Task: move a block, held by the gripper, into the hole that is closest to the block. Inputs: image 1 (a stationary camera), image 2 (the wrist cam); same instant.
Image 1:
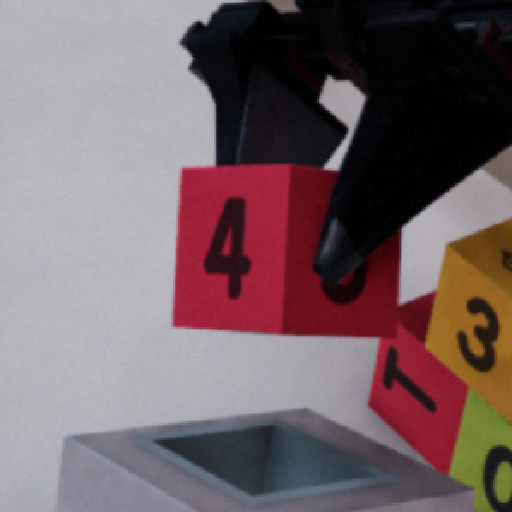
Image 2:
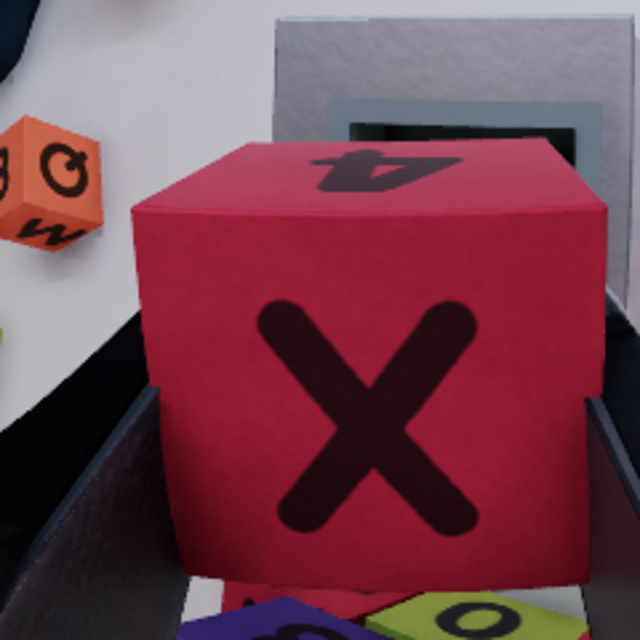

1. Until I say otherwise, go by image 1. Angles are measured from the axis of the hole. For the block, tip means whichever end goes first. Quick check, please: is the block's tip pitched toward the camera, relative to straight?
Yes
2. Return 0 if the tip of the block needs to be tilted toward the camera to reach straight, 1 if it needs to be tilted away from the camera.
1
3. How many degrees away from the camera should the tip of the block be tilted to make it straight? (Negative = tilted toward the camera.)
13°
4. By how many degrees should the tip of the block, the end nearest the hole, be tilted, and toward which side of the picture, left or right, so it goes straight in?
5° to the left
